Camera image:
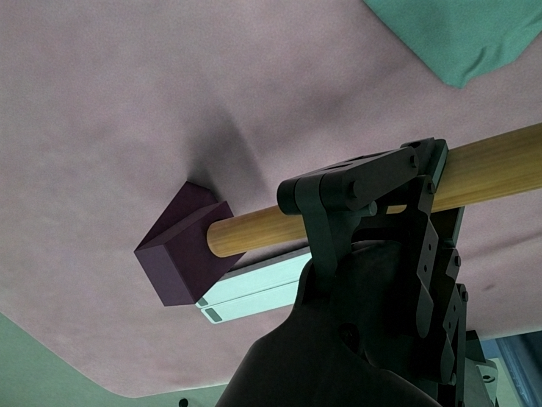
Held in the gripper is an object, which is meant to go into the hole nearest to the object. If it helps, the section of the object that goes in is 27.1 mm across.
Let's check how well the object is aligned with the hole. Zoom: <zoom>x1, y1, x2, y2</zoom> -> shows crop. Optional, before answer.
<zoom>110, 140, 320, 350</zoom>
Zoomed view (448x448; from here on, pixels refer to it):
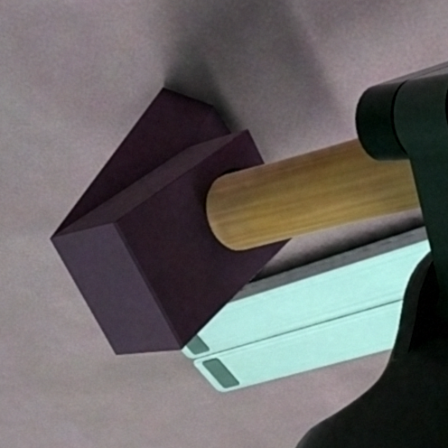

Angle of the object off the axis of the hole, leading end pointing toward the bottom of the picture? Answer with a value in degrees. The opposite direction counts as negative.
1

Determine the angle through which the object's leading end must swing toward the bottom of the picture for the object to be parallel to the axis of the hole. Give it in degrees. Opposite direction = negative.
-1

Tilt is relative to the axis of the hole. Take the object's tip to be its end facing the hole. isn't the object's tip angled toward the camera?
yes

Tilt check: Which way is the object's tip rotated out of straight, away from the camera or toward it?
The tip is rotated 4° toward the camera.

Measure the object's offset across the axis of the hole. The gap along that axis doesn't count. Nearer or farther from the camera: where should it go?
farther

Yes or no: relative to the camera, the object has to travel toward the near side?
No

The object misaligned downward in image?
Yes

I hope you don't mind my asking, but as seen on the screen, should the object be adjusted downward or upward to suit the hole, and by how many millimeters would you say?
Upward, 2.1 mm

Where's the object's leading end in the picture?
[230, 213]

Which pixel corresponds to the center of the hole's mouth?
[241, 204]

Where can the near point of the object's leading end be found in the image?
[205, 219]

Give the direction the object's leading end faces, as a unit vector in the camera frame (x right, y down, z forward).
[-0.83, 0.25, 0.50]

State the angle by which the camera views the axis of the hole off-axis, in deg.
47

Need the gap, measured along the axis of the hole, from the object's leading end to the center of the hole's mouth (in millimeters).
7.3

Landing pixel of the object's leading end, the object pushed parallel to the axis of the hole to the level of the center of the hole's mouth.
[216, 216]
